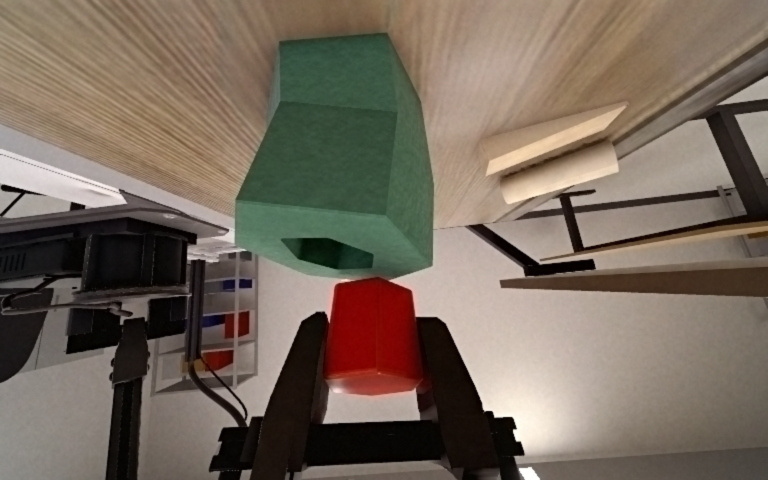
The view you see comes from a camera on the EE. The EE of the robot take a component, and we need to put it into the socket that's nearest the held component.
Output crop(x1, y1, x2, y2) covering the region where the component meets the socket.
crop(180, 170, 460, 450)
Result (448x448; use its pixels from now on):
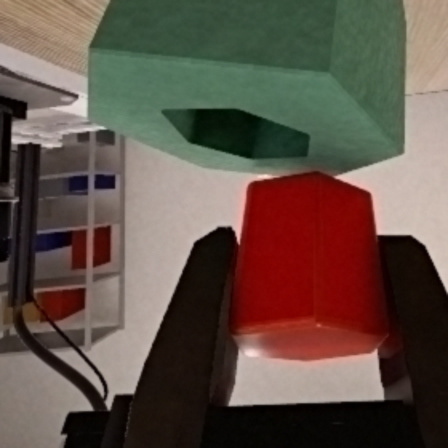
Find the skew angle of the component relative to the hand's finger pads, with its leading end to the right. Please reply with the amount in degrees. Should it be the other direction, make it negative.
0
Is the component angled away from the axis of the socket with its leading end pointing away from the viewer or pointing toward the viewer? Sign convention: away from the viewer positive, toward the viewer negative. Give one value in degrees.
19
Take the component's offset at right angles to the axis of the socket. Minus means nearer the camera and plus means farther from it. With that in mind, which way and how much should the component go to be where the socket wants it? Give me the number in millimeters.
-17.8 mm
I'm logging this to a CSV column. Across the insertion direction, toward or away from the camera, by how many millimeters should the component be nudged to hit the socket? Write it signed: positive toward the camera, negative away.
17.8
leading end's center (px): (310, 203)
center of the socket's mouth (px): (244, 138)
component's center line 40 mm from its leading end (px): (311, 345)
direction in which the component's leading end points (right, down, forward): [-0.03, -0.73, 0.69]
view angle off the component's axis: 60°
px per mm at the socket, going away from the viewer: 1.2
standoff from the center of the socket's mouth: 12.8 mm
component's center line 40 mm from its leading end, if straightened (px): (293, 346)
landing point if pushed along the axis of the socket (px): (315, 166)
